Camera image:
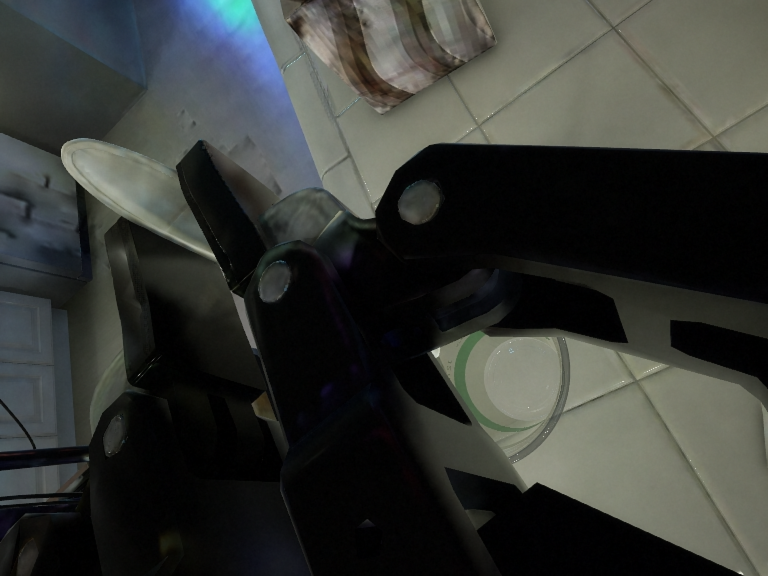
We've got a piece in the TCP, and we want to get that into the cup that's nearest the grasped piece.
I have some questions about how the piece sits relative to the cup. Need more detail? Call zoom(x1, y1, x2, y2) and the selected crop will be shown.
zoom(280, 166, 690, 576)
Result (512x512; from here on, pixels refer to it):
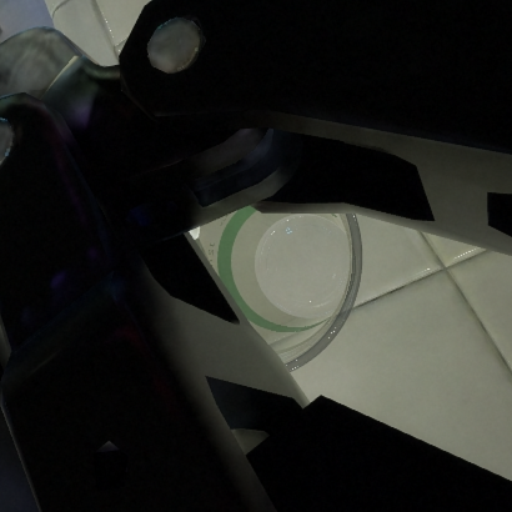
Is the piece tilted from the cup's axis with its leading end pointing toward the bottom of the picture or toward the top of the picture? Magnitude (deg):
Unclear from this view: somewhere between 1.0° down and 30.0° down. I'd look again from closer, or from another side.
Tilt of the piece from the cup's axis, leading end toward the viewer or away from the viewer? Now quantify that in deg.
Can't tell exactly from this view: somewhere between 1.0° toward and 28.0° away. A closer look or another angle would help.
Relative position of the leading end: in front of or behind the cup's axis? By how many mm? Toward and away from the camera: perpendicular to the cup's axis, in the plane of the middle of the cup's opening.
Behind, 2.2 mm
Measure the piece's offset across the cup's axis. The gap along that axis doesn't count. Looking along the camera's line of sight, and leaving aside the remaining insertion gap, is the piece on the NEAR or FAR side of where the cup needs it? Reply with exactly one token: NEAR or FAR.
FAR
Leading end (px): (193, 239)
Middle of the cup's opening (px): (230, 250)
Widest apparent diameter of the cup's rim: 237 px
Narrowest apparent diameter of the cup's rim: 221 px
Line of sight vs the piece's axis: 23.6°
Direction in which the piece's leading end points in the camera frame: [0.44, 0.33, 0.84]
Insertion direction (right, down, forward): [0.51, 0.21, 0.83]
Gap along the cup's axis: 29.2 mm
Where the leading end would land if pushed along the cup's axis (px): (225, 246)
